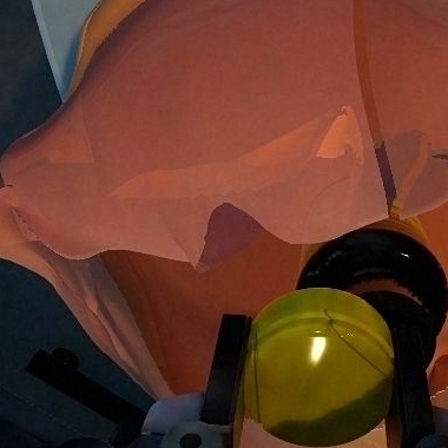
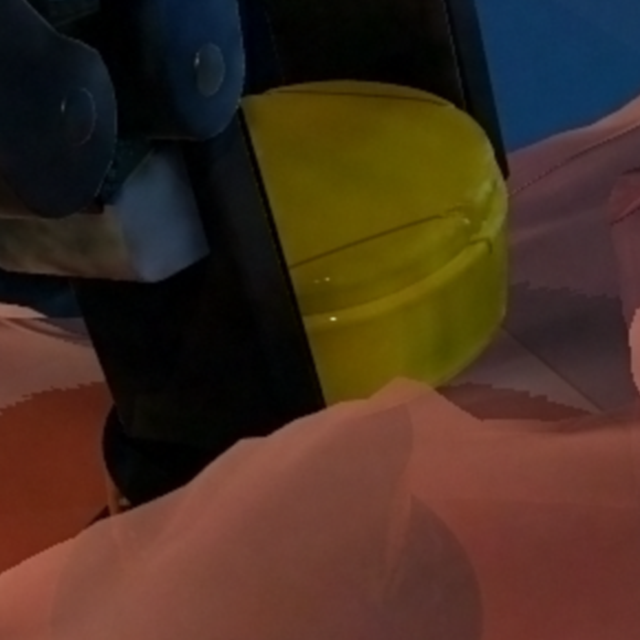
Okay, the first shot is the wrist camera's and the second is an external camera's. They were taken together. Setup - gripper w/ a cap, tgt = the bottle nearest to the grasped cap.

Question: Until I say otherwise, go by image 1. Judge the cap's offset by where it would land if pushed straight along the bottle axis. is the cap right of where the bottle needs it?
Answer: no

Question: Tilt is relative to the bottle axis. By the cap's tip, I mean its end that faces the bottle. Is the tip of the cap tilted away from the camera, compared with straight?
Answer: No

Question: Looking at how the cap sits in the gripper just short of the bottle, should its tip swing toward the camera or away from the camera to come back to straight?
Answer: Its tip should swing 7° away from the camera.

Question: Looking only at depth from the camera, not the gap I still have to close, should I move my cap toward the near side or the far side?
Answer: Toward the far side.

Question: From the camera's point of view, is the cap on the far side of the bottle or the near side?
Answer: The near side

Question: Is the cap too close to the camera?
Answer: Yes.
